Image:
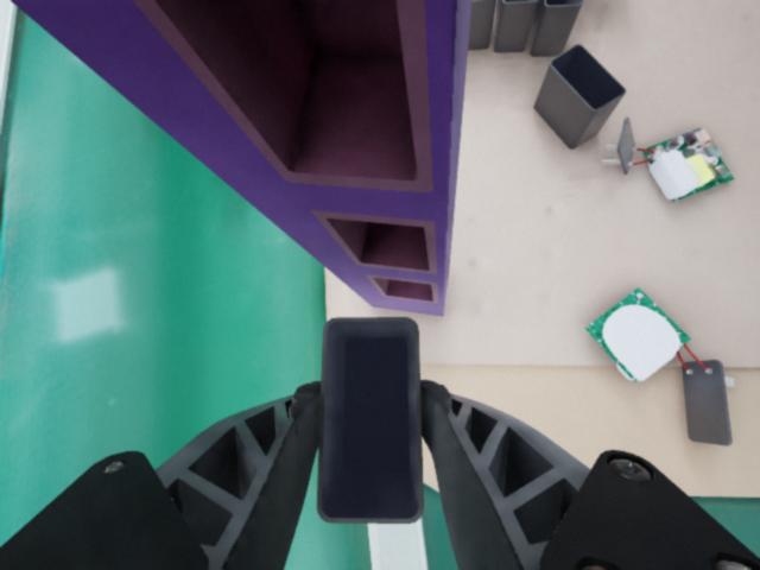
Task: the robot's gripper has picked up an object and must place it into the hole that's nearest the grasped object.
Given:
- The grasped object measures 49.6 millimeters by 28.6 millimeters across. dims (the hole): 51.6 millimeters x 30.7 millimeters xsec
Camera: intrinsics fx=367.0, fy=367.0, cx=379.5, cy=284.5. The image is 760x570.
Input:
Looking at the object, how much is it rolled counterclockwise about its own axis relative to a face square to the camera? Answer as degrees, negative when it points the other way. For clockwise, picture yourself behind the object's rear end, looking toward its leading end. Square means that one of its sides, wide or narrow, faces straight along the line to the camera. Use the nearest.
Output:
2
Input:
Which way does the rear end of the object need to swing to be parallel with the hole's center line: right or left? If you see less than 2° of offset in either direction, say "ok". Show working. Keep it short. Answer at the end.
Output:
Leading end at [374, 327]
50 mm back along its center line: [373, 478]
If it were straight, that would be at [350, 473]
The difference has a component of 23.8 px right
At about 2.98 px/mm, that's 23.8 / 2.98 = 8.0 mm
Its rear end leans asin(8.0 / 50) = 9° that way, so its leading end points left
Final answer: left
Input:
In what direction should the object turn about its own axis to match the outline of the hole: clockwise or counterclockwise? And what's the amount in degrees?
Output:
8° counterclockwise
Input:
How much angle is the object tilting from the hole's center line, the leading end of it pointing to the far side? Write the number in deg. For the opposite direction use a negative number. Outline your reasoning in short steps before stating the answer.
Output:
If it were straight, the object would be seen about 86° from end-on
It's seen about 83° from end-on
Its rear end leans 86 - 83 = 3° to the near side, so its leading end points to the far side
Final answer: 3
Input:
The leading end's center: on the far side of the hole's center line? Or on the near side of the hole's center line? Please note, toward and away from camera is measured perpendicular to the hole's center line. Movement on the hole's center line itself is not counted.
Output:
far side
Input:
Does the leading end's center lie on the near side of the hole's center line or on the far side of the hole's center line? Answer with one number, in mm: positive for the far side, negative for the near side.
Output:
3.3
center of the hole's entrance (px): [386, 248]
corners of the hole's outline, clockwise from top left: [325, 218], [424, 227], [429, 270], [360, 262]
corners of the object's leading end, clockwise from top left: [326, 317], [415, 316], [407, 334], [345, 335]
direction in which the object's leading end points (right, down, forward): [0.00, -0.97, 0.24]
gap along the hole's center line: 29.2 mm
